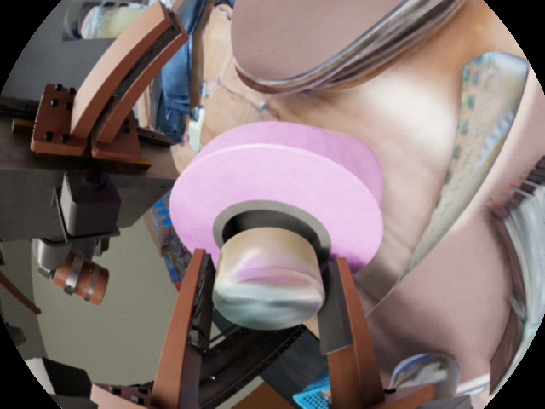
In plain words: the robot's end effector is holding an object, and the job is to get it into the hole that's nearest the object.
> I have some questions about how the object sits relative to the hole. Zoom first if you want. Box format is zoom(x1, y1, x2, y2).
zoom(170, 140, 340, 310)
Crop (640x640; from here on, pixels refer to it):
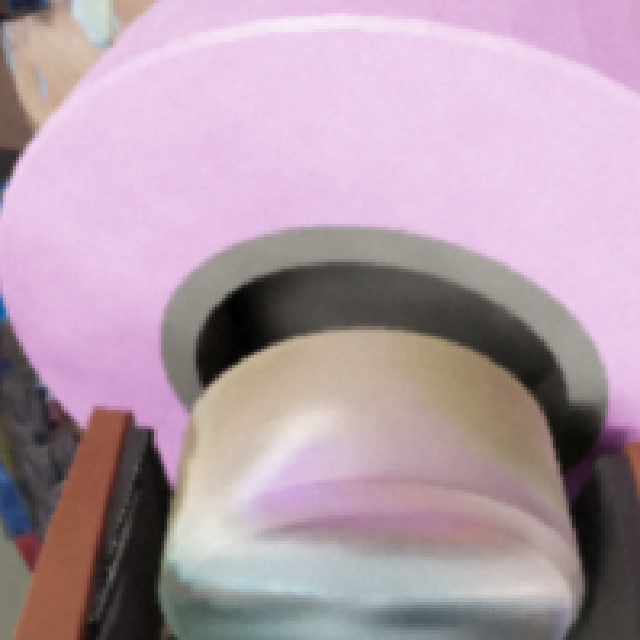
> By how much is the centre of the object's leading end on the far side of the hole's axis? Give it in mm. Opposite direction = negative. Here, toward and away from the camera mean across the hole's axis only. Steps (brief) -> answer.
Leading end at x=367, y=480, hole at x=378, y=404
Gap along the axis ≈ 9.5 mm
Pushed straight in, it lands at x=379, y=419
Its miss has a component of 14.7 px to the far side
Scale that way ≈ 4.25 px/mm
Offset = 14.7 / 4.25 = 3.5 mm
=> 3.5
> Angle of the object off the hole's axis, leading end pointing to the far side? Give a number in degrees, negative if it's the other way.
12
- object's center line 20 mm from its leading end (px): x=370, y=615
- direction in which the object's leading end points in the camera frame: [-0.03, -0.52, 0.85]
